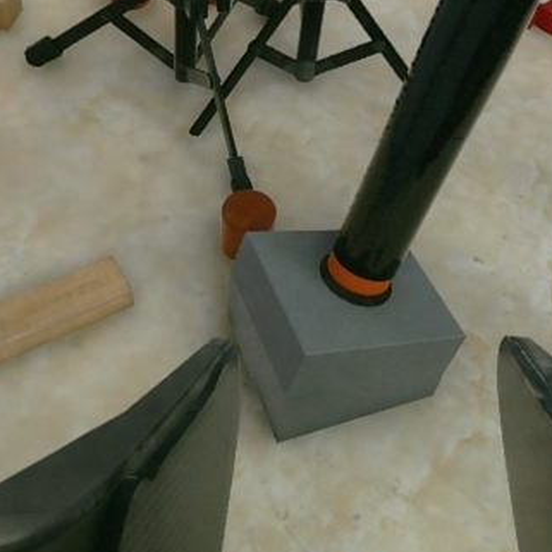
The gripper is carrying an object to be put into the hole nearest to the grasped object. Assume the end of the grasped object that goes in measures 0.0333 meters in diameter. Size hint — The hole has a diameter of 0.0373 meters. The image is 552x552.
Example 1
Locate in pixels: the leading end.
[357, 274]
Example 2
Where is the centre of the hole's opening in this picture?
[356, 278]
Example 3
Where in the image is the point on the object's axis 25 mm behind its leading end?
[376, 233]
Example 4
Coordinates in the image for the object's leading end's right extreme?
[386, 288]
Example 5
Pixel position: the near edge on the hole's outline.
[344, 300]
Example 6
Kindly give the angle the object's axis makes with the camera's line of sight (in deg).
56°
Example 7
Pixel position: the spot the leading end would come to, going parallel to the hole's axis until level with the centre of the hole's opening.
[356, 276]
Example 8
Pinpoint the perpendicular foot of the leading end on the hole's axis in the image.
[357, 276]
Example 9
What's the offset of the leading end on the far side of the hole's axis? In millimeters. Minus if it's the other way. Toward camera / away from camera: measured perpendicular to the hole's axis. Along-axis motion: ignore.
2
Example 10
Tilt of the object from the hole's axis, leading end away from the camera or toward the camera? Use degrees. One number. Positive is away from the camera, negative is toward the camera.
-4
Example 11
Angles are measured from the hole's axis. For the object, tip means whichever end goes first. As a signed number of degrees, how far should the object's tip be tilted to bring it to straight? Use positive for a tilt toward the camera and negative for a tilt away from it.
-4°
